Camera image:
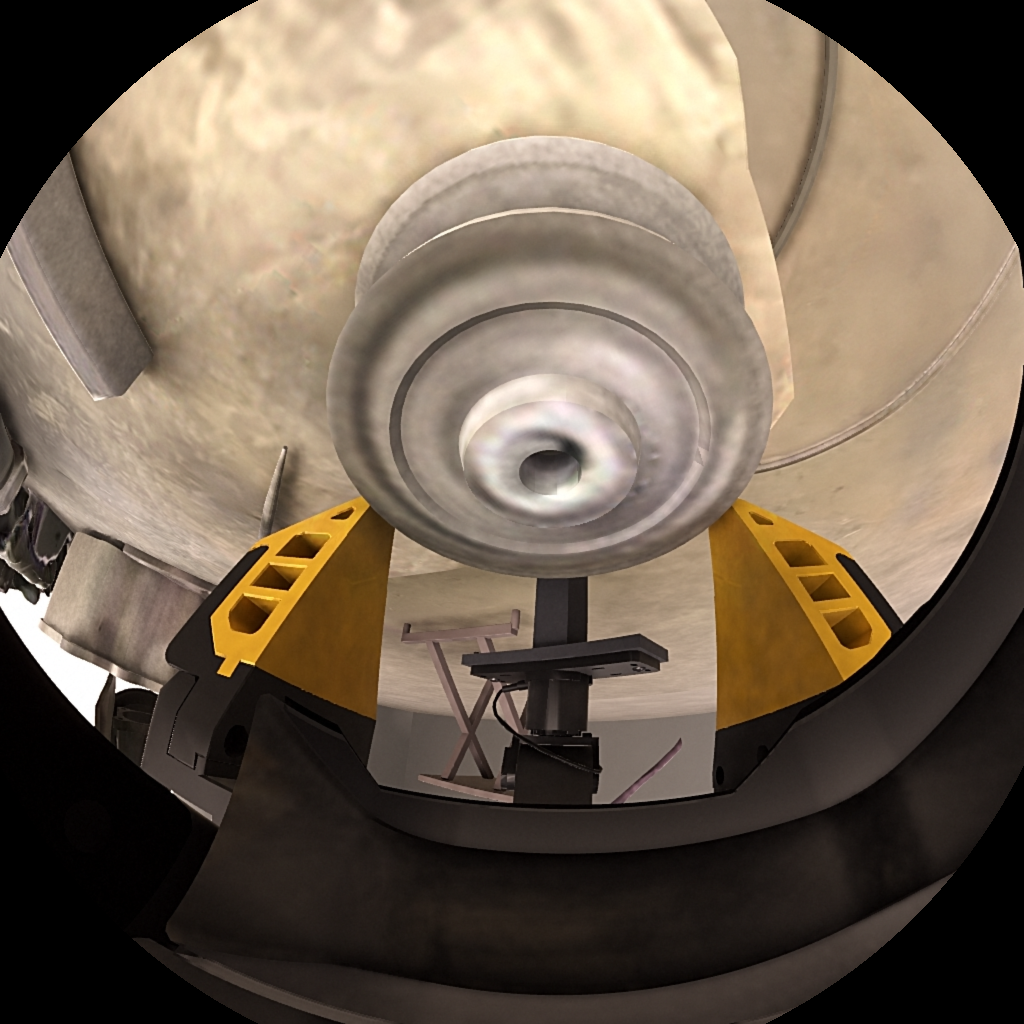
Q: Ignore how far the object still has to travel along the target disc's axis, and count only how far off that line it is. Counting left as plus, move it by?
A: 1 mm
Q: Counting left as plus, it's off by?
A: -1 mm
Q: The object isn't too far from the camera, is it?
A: Yes, it is.
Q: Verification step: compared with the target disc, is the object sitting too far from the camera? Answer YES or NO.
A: YES
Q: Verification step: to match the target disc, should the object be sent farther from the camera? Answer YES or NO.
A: NO
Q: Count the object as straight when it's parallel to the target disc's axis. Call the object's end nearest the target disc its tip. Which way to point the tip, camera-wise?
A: Toward the camera.
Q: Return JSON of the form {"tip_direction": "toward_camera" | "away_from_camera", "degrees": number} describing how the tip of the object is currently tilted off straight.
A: {"tip_direction": "away_from_camera", "degrees": 8}
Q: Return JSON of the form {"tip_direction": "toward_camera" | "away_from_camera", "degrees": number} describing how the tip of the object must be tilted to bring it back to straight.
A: {"tip_direction": "toward_camera", "degrees": 8}
